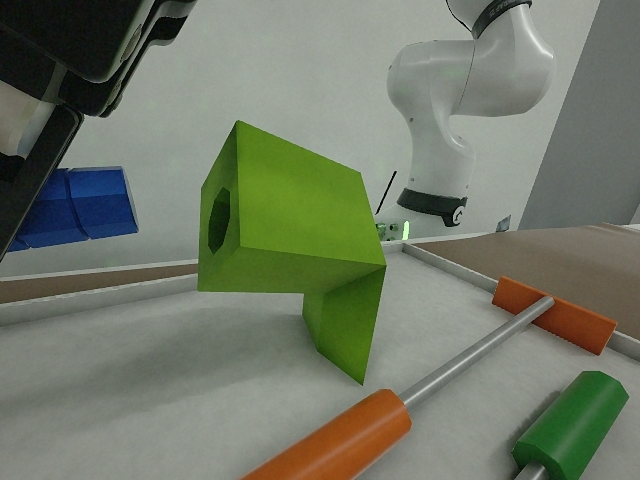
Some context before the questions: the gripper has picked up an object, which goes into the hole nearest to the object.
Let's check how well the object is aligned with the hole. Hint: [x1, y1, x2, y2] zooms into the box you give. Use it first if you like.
[20, 70, 270, 320]
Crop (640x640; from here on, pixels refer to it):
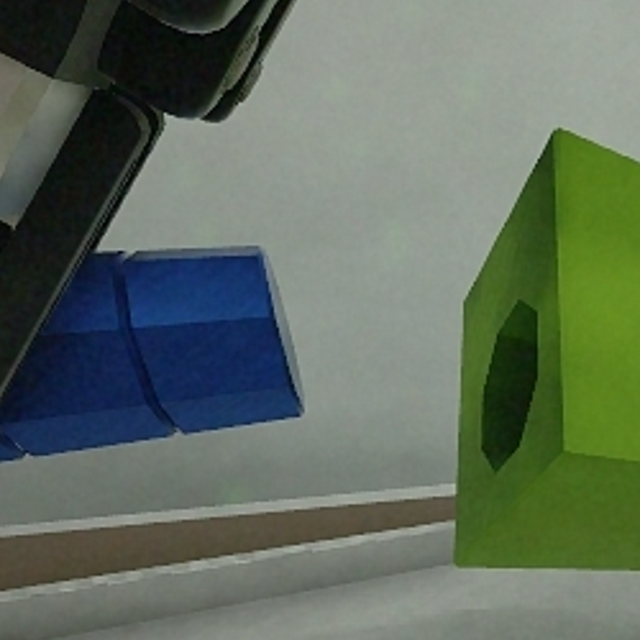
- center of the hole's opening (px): (507, 384)
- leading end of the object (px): (285, 331)
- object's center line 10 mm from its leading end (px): (155, 344)
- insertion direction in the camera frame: [0.78, 0.14, 0.61]
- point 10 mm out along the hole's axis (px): (409, 367)
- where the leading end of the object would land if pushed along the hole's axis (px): (497, 372)
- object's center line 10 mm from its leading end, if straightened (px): (151, 305)
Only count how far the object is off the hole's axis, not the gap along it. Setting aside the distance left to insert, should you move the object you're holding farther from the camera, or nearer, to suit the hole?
Nearer
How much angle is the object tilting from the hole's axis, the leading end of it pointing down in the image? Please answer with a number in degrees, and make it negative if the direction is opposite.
-20
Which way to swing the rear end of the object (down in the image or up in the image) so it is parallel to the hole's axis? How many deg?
20° up
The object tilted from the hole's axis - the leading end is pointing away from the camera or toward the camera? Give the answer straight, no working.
toward
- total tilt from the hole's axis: 20°
